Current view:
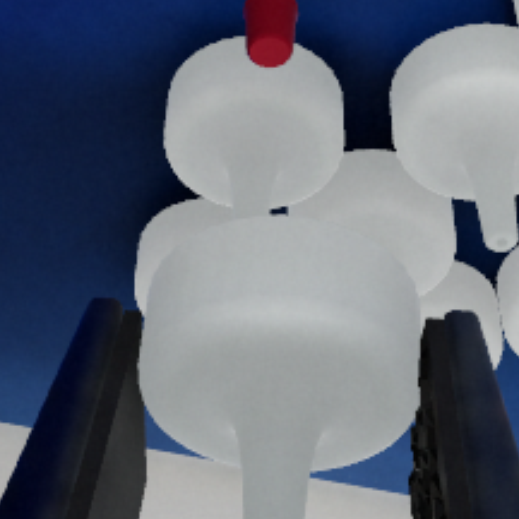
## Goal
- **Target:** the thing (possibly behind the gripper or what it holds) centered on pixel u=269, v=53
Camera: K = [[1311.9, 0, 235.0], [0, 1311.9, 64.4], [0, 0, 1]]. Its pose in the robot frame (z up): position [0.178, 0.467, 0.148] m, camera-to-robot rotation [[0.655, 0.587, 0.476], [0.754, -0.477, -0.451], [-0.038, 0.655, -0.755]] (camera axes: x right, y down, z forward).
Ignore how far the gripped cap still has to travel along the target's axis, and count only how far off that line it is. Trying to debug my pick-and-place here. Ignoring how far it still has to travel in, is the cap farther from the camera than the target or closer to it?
Farther
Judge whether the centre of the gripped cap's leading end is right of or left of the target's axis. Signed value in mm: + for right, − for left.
+2.5
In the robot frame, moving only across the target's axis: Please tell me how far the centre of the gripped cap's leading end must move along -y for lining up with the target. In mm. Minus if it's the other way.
-1.1
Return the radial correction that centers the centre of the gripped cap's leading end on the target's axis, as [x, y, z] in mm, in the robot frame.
[-5.1, 1.1, 0.0]
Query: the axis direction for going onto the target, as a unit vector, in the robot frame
[0.00, 0.00, -1.00]
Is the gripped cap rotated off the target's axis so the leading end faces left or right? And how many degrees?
right, 1°
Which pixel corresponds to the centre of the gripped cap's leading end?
[283, 306]
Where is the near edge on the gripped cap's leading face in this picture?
[286, 213]
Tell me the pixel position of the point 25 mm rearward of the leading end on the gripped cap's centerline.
[275, 489]
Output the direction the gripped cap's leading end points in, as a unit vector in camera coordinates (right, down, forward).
[0.06, -0.65, 0.76]
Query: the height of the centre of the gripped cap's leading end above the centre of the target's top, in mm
42.3 mm
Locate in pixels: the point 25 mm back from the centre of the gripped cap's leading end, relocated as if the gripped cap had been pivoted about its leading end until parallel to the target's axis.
[281, 490]
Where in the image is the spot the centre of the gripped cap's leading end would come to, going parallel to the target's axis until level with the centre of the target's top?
[286, 77]
